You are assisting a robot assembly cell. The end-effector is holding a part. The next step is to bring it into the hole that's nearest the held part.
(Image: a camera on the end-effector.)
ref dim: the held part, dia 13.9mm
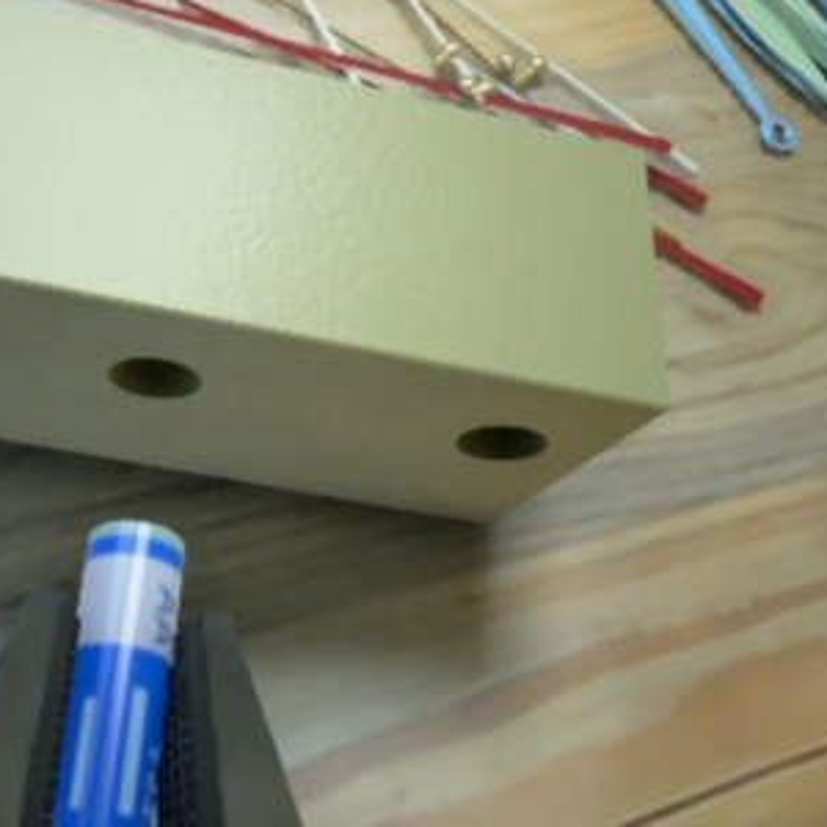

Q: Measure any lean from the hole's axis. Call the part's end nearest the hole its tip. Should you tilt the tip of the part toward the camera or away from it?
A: toward

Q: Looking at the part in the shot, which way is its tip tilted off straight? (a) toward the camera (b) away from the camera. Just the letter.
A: b
